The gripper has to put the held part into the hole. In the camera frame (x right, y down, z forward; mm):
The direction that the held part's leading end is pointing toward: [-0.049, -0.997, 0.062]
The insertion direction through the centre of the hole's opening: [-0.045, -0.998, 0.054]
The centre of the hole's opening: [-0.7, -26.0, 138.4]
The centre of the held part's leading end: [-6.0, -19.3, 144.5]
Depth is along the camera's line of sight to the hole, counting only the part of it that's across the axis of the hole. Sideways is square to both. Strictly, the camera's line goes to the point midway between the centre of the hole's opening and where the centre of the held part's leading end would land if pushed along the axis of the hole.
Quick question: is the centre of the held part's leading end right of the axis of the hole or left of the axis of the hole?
left
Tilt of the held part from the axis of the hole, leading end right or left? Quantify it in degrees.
0 deg
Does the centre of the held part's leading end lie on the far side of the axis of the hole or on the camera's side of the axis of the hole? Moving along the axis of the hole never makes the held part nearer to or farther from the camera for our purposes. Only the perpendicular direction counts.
far side
